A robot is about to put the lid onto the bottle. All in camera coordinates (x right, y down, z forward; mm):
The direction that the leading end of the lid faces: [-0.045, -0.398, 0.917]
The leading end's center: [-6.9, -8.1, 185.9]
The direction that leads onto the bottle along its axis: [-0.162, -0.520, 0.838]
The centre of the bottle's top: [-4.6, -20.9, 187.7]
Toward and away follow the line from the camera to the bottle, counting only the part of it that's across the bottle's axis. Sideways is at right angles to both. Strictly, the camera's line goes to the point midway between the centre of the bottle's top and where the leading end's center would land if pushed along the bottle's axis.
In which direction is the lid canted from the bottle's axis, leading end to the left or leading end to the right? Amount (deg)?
Right, 4°
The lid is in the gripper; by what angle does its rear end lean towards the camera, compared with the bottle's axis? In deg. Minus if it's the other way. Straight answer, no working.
10
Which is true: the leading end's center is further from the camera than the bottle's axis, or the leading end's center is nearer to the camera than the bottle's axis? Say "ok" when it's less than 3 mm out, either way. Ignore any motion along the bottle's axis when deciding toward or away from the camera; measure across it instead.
Further
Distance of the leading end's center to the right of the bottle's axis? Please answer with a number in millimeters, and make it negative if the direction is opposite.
-5.8
